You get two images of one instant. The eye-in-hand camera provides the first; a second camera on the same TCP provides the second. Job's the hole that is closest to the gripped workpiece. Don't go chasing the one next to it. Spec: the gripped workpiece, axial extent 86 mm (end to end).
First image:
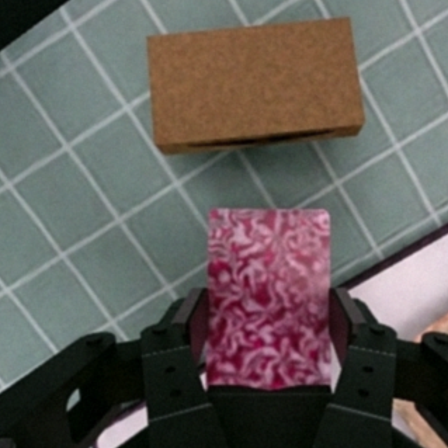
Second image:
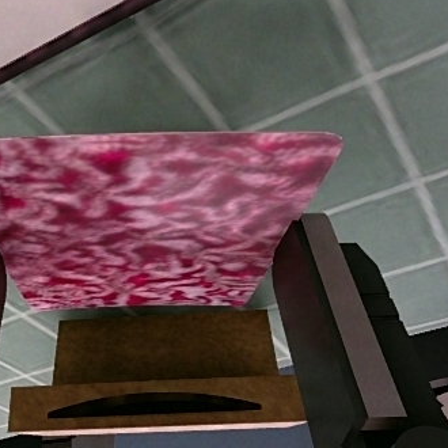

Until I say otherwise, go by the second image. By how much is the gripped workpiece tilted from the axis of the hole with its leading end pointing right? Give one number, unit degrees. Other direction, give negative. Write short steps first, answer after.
Leading end at (138, 306)
50 mm back along its center line: (139, 236)
If it were straight, that would be at (109, 247)
The difference has a component of 29.2 px right
At about 5.27 px/mm, that's 29.2 / 5.27 = 5.5 mm
Its back end leans asin(5.5 / 50) = 6° that way, so its leading end points left
Answer: -6
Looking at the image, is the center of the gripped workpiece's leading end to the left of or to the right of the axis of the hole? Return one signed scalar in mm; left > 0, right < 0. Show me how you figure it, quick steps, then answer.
Leading end at (138, 306), hole at (152, 403)
Gap along the axis ≈ 24.8 mm
Pushed straight in, it lands at (147, 324)
Its miss has a component of 3.6 px left
Scale that way ≈ 3.37 px/mm
Offset = 3.6 / 3.37 = 1.1 mm
Answer: 1.1
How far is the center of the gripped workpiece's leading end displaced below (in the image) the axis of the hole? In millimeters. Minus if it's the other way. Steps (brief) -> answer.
Leading end at (138, 306), hole at (152, 403)
Gap along the axis ≈ 24.8 mm
Pushed straight in, it lands at (147, 324)
Its miss has a component of 78.6 px toward the top of the picture
Scale that way ≈ 3.68 px/mm
Offset = 78.6 / 3.68 = 21.4 mm
Answer: -21.4
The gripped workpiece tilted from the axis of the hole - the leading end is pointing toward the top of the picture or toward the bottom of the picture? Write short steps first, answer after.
Leading end at (138, 306)
50 mm back along its center line: (139, 236)
If it were straight, that would be at (109, 247)
The difference has a component of 10.0 px toward the top of the picture
At about 5.16 px/mm, that's 10.0 / 5.16 = 1.9 mm
Its back end leans asin(1.9 / 50) = 2° that way, so its leading end points toward the bottom of the picture
Answer: down
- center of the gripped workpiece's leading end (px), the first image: (269, 208)
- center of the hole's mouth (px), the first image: (261, 140)
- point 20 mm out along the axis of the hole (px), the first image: (266, 187)
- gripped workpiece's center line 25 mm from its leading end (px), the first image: (268, 262)
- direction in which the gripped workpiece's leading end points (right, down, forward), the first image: [0.00, -1.00, 0.09]
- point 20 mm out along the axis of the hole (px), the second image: (145, 397)
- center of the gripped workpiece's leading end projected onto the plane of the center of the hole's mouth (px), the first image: (263, 158)
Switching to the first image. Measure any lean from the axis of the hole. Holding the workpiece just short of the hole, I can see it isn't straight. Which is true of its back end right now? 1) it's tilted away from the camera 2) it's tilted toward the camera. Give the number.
1
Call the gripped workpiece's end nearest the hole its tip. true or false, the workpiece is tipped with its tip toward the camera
true
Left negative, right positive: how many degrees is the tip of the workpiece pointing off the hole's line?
6°
